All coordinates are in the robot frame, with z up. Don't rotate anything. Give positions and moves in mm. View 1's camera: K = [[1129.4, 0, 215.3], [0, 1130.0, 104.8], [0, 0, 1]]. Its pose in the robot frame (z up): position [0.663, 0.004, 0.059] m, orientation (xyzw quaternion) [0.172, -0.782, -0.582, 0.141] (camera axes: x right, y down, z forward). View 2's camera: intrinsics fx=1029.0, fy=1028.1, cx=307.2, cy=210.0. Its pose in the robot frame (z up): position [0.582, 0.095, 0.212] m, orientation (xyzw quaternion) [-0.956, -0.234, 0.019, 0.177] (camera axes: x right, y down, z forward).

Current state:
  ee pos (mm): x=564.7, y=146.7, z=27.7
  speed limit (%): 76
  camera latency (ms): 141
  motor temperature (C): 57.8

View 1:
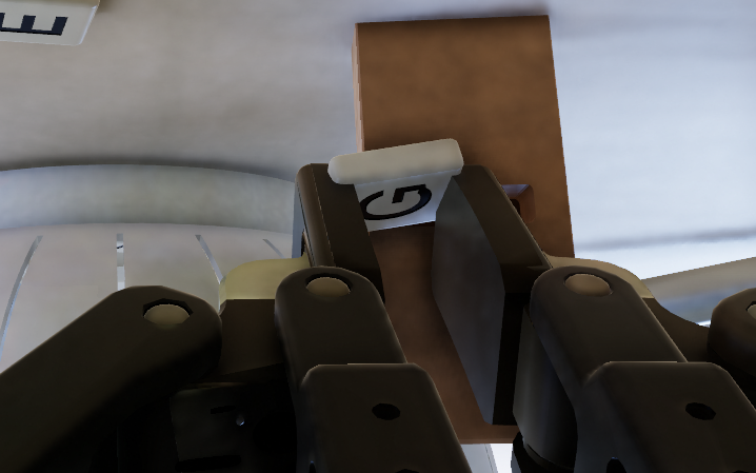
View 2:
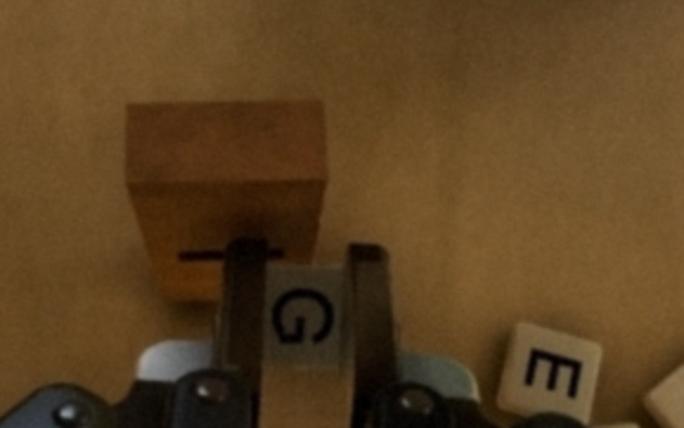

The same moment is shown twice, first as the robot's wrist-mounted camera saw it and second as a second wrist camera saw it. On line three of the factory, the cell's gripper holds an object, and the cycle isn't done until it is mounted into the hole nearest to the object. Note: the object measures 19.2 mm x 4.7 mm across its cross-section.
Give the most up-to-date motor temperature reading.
57.8 C

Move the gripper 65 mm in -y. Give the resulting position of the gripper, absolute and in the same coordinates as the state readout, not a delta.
x=564.7, y=81.7, z=27.7
